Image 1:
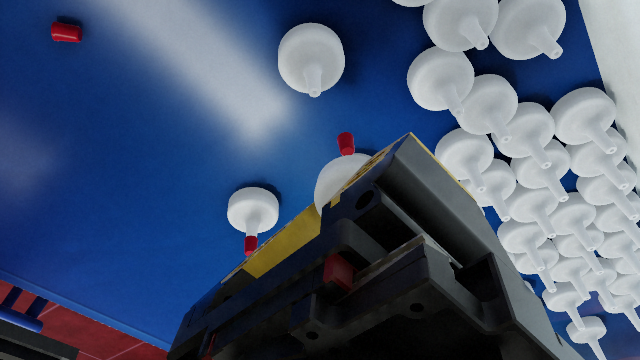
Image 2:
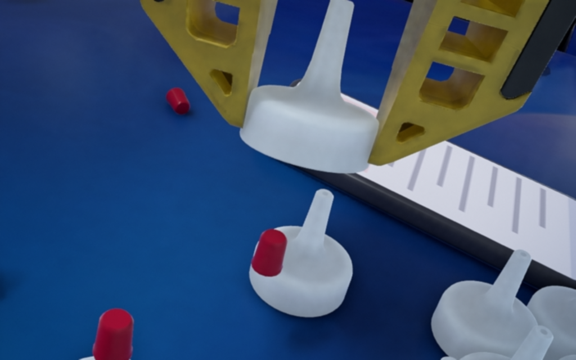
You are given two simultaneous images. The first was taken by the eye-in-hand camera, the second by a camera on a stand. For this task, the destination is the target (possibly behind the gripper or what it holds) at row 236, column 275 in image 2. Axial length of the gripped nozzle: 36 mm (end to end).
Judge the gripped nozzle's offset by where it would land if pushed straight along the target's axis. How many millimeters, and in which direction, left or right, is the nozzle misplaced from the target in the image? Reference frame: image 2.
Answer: 1.2 mm, right

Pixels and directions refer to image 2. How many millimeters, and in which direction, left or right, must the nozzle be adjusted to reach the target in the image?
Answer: 1.2 mm, left

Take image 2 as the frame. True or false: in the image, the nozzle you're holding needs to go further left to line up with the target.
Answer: True

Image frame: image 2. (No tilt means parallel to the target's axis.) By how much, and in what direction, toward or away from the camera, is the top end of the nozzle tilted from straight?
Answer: 15° away from the camera

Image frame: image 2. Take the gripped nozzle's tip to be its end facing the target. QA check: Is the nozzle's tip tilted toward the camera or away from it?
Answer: The tip is tilted 15° toward the camera.

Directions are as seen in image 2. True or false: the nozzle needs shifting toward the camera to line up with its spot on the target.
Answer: True
